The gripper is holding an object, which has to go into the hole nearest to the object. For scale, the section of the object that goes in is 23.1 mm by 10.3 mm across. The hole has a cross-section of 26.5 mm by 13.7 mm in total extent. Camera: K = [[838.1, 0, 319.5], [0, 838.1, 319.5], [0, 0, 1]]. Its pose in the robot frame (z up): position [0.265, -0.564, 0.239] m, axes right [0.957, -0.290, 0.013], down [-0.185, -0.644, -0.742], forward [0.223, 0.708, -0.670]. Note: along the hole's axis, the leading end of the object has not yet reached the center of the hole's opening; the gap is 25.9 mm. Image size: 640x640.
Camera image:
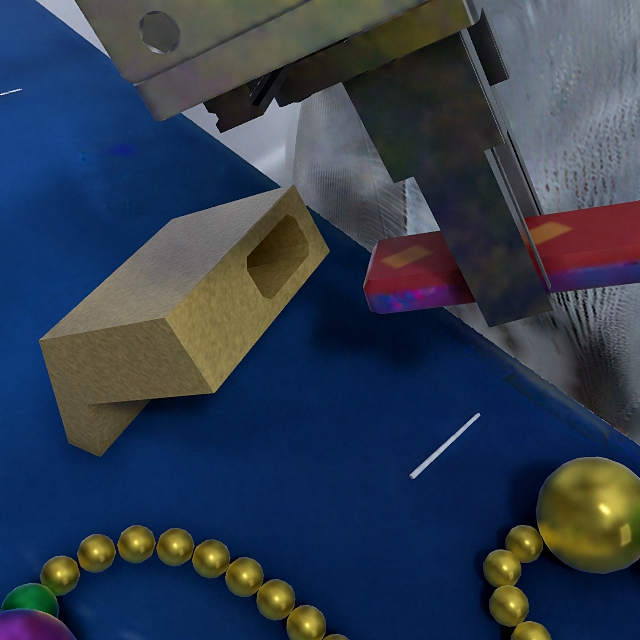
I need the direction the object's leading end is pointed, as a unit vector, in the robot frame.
[-0.85, 0.43, -0.31]
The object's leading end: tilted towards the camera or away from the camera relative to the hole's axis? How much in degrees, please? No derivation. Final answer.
19.6° towards
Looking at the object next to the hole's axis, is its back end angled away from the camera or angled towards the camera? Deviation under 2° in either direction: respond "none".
away
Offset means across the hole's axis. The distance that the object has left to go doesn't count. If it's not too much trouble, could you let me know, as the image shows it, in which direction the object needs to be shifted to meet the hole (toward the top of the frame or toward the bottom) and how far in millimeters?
Toward the top of the frame, 10.3 mm
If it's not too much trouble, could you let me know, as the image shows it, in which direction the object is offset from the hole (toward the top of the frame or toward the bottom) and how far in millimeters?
Toward the bottom of the frame, 10.3 mm
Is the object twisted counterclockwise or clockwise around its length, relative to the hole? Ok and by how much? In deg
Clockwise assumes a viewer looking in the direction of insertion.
2.8° counterclockwise
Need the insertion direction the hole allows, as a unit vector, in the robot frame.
[-0.62, 0.59, -0.51]
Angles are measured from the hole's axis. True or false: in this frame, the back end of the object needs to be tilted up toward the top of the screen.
True
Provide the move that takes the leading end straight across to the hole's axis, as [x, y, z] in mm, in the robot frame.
[-3.0, 4.9, 9.2]
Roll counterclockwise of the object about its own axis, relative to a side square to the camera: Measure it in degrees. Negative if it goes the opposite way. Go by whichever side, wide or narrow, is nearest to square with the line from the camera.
32.5
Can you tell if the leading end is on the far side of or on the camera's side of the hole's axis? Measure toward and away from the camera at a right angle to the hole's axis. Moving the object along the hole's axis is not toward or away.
far side
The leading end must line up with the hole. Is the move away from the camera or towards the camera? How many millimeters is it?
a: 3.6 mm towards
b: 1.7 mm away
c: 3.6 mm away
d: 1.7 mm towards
a
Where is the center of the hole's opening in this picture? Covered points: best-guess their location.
[279, 256]
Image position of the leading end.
[371, 277]
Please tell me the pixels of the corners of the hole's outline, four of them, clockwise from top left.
[290, 209], [312, 250], [267, 304], [242, 262]
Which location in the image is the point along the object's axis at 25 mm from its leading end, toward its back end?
[468, 264]
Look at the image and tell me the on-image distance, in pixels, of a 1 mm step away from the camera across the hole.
2.4
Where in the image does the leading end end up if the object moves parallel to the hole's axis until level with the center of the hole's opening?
[295, 291]
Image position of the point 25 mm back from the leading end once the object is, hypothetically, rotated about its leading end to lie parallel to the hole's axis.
[456, 261]
